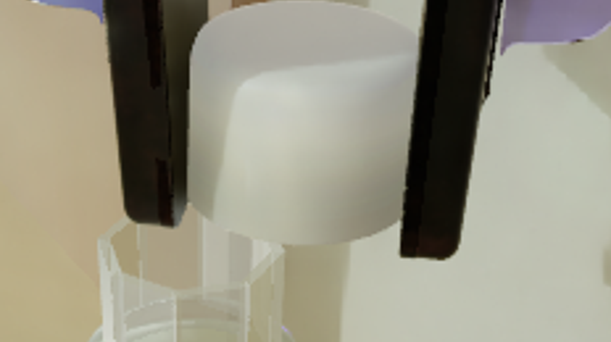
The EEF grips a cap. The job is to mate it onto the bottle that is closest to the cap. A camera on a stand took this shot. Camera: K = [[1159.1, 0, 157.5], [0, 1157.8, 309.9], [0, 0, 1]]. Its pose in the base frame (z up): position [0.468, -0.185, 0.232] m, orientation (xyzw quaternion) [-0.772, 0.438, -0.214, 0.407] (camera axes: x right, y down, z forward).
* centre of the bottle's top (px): [190, 244]
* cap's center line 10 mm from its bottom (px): [303, 111]
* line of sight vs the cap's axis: 61°
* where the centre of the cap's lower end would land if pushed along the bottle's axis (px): [296, 218]
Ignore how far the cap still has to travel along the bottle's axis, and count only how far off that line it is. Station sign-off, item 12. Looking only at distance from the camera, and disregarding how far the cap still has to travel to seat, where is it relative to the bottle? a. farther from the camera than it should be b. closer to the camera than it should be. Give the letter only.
a
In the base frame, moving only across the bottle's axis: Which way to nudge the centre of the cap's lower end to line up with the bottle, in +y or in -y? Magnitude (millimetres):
8 mm +y
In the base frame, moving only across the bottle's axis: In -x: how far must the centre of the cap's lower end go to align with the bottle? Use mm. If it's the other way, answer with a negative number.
12
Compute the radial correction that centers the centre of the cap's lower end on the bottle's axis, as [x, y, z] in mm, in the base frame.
[-11.8, 8.4, 0.0]
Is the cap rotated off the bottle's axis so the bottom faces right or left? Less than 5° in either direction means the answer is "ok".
ok
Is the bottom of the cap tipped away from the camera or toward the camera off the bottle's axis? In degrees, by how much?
0°
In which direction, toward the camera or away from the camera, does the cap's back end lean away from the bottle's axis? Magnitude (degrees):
0°
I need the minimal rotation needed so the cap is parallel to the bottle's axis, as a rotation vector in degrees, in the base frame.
[-1, -1, 0]
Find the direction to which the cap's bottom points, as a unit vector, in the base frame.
[-0.01, 0.02, -1.00]
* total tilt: 1°
